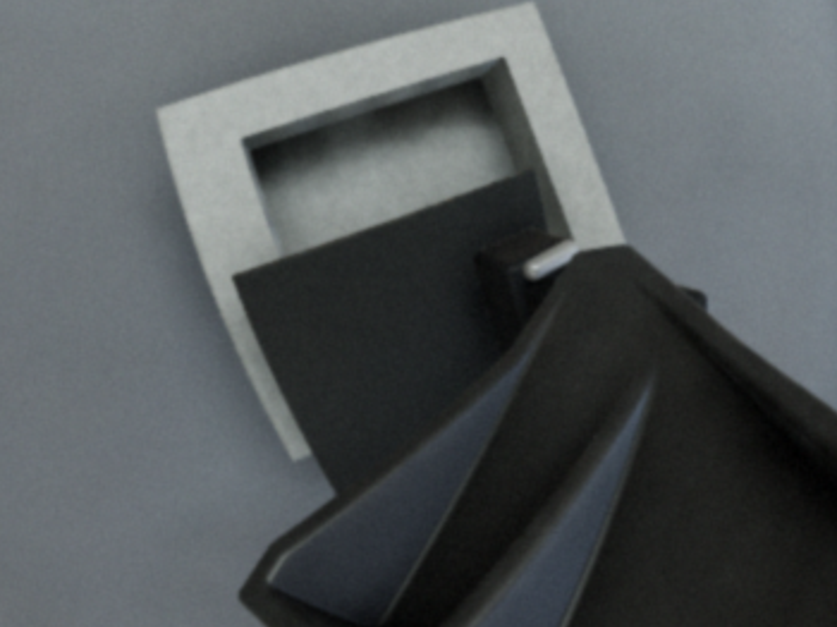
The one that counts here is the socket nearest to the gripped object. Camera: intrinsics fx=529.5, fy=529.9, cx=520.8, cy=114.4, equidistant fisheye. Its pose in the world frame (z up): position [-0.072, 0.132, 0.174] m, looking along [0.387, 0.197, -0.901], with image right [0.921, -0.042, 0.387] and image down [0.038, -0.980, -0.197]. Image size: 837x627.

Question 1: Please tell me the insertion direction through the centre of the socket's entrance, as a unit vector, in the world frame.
[0.00, 0.00, -1.00]
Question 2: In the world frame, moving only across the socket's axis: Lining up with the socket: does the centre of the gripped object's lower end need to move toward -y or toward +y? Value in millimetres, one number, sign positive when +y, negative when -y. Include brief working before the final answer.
Move to the right ≈ -0.1 mm, along [1.00, -0.05, 0.00]
Move toward the bottom of the picture ≈ -29.8 mm, along [-0.05, -1.00, 0.00]
y: -0.1 × -0.05 + -29.8 × -1.0 = 29.8 mm
Answer: 29.8
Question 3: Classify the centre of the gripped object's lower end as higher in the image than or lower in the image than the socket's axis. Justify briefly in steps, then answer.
Leading end at x=431, y=340, socket at x=421, y=211
Gap along the axis ≈ 11.3 mm
Pushed straight in, it lands at x=420, y=331
Its miss has a component of 120.4 px toward the bottom of the picture
Scale that way ≈ 4.04 px/mm
Offset = 120.4 / 4.04 = 29.8 mm
Answer: lower
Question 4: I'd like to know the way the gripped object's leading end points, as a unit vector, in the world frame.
[-0.19, 0.19, -0.96]
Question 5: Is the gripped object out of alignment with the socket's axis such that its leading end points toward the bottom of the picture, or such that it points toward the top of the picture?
up
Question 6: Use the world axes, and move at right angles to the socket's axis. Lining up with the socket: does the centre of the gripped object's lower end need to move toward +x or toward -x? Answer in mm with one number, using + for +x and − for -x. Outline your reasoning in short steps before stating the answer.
Move to the right ≈ -0.1 mm, along [1.00, -0.05, 0.00]
Move toward the bottom of the picture ≈ -29.8 mm, along [-0.05, -1.00, 0.00]
x: -0.1 × 1.0 + -29.8 × -0.05 = 1.4 mm
Answer: 1.4
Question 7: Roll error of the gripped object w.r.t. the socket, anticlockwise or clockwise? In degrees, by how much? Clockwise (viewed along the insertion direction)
2° clockwise
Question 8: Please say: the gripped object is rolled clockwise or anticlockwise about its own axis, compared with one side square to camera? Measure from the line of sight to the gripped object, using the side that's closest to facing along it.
clockwise
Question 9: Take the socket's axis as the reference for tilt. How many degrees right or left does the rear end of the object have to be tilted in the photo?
11° left.
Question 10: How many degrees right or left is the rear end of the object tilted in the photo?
11° right.
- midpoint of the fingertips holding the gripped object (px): x=637, y=303
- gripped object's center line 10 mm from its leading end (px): x=451, y=357
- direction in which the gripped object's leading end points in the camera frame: [-0.55, 0.00, 0.83]
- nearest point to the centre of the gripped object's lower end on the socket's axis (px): x=431, y=209
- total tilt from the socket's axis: 15°
